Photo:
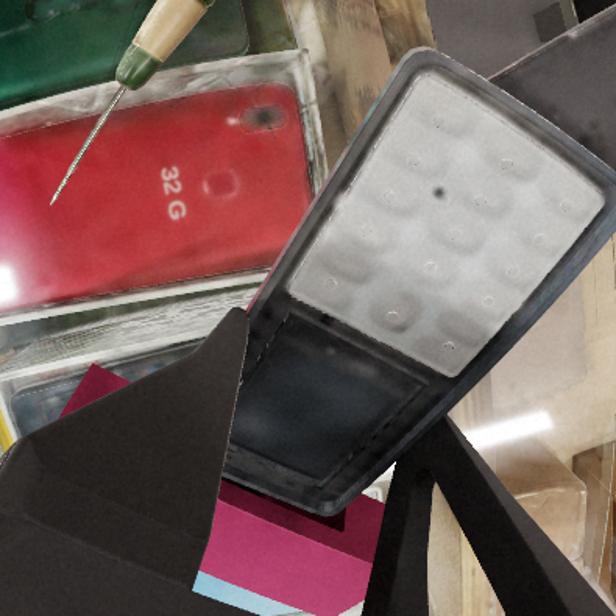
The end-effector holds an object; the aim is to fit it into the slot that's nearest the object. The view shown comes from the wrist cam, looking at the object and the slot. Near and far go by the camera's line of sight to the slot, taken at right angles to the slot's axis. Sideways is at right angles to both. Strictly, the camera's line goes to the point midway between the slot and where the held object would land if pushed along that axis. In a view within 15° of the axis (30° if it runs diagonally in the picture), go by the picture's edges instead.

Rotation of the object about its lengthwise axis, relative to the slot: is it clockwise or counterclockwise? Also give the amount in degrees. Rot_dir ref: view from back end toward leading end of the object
Counterclockwise, 1°
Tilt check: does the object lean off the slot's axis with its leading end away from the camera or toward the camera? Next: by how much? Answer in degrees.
Away, 1°
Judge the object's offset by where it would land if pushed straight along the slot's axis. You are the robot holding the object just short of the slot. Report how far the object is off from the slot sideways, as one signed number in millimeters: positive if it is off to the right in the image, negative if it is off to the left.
-2 mm
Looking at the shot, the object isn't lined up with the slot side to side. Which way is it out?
Left
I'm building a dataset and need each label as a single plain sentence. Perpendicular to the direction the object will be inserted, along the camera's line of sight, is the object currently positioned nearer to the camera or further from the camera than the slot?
It is positioned nearer to the camera.
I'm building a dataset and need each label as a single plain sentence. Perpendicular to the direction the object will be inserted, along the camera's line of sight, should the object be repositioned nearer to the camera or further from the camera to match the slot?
It should be repositioned further from the camera.
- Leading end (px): (250, 481)
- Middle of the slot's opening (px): (260, 481)
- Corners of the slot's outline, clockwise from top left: (174, 424), (346, 504), (343, 533), (163, 452)
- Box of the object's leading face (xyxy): [166, 438, 327, 519]
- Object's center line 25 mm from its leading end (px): (295, 428)
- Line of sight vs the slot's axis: 42°
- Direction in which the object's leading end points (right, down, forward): [-0.42, 0.67, 0.61]
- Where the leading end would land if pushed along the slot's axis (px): (249, 482)
